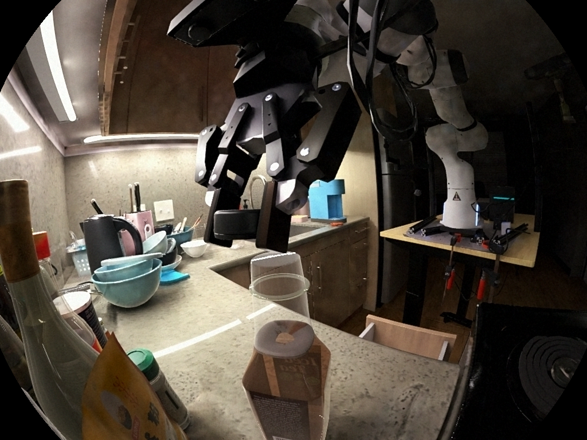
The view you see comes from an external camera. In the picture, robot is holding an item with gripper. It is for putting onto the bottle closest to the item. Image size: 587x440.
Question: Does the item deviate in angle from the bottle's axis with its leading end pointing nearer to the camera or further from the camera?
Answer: nearer
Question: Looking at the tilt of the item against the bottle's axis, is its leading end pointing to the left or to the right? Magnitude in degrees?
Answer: 3° left
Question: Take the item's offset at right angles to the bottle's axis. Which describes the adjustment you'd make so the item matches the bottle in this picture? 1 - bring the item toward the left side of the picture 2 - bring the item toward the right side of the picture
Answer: 2
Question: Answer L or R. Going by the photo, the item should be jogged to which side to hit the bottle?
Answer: R
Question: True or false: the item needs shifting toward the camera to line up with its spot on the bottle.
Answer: True
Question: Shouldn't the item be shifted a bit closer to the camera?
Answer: Yes
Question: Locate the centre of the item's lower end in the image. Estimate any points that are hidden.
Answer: [246, 235]
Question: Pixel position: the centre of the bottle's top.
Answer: [275, 257]
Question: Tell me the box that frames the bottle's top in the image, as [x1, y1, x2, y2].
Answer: [250, 250, 300, 266]
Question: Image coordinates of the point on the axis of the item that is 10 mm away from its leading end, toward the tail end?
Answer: [245, 219]
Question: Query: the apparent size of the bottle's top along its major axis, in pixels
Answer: 50
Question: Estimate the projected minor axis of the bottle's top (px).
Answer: 15
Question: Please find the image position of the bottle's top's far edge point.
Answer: [273, 251]
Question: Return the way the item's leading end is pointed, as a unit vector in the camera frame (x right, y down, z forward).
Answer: [0.03, 1.00, 0.05]
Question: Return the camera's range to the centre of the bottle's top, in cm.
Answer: 13.7 cm
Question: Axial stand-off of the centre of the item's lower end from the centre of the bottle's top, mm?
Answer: 14.7 mm
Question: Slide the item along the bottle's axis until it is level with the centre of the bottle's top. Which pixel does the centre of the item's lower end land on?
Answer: [248, 257]
